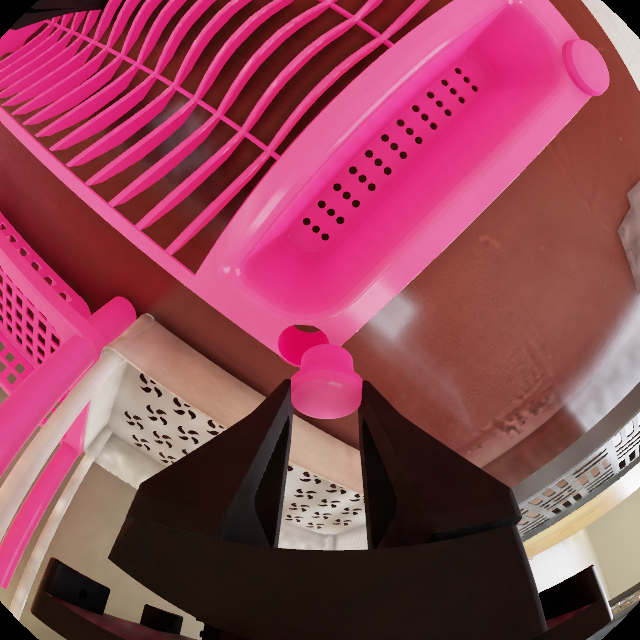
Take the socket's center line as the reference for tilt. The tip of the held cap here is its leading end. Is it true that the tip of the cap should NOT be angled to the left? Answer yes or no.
yes
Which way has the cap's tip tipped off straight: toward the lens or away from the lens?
Toward the lens, by 10.9°.
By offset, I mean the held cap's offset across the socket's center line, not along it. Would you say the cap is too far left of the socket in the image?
No
